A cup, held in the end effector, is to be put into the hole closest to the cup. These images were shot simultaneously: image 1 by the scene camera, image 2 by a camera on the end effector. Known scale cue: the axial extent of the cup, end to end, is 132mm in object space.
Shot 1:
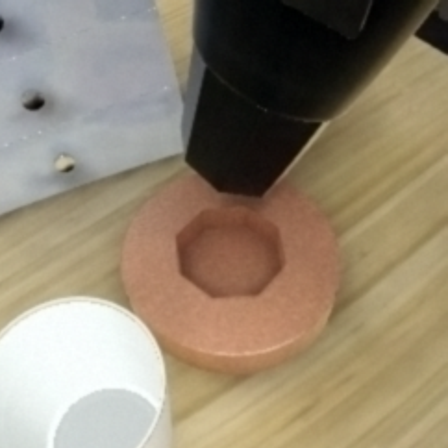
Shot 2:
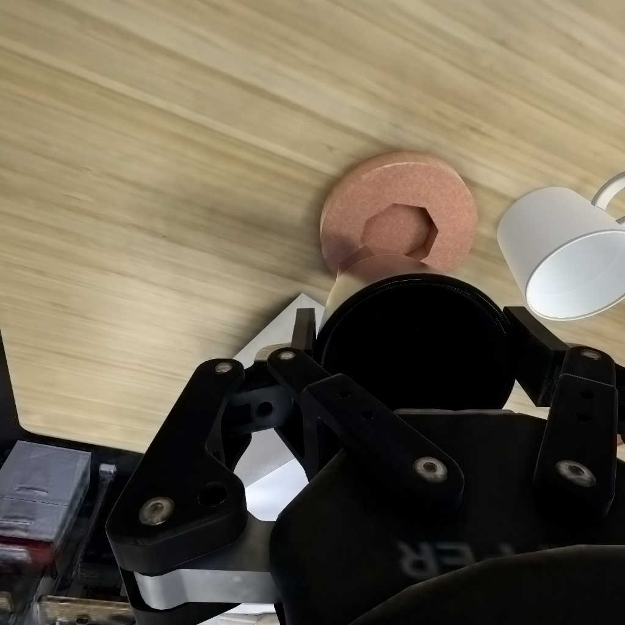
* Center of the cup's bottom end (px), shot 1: (233, 150)
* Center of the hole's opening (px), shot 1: (229, 249)
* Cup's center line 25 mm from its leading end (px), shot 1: (248, 117)
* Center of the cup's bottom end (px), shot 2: (372, 283)
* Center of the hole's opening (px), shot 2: (397, 239)
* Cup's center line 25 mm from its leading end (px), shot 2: (376, 293)
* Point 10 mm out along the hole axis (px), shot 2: (400, 246)
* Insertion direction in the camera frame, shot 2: [0.00, -0.67, 0.74]
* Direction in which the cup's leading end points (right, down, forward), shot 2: [0.03, -0.33, 0.94]
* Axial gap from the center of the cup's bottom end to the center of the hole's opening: 0.044 m
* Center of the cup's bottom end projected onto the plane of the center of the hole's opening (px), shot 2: (365, 247)
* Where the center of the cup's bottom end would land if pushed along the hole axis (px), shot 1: (238, 212)

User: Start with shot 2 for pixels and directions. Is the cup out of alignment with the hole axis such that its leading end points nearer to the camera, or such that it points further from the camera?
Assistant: Further

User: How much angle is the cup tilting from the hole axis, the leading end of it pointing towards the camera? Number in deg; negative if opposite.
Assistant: -22

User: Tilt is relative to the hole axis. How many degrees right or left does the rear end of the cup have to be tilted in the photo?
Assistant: 6° left.

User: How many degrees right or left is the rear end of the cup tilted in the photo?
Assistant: 6° right.

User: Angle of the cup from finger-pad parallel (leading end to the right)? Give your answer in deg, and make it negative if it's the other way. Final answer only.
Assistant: -1
